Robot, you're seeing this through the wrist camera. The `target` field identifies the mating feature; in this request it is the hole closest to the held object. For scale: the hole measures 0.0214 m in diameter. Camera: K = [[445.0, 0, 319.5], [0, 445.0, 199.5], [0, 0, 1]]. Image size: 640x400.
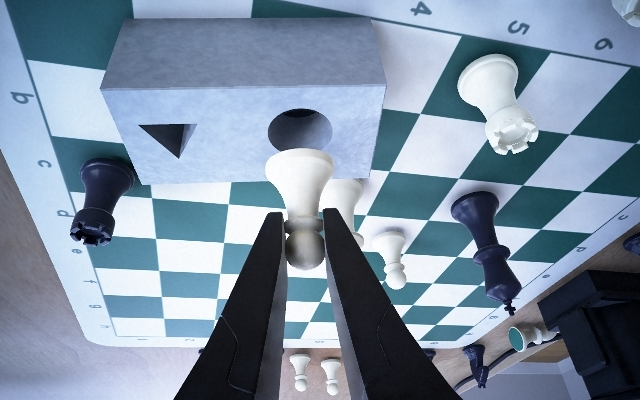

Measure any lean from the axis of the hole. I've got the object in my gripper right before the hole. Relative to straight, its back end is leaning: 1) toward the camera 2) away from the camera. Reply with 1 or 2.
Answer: 2
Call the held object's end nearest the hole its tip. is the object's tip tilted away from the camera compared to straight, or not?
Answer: no
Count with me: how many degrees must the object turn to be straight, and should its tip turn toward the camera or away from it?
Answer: 14 degrees, away from the camera.
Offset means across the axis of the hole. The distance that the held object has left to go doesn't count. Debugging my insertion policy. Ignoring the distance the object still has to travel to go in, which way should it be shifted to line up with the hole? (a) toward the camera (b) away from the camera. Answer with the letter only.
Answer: b
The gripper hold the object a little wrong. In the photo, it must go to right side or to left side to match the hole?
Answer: Right side
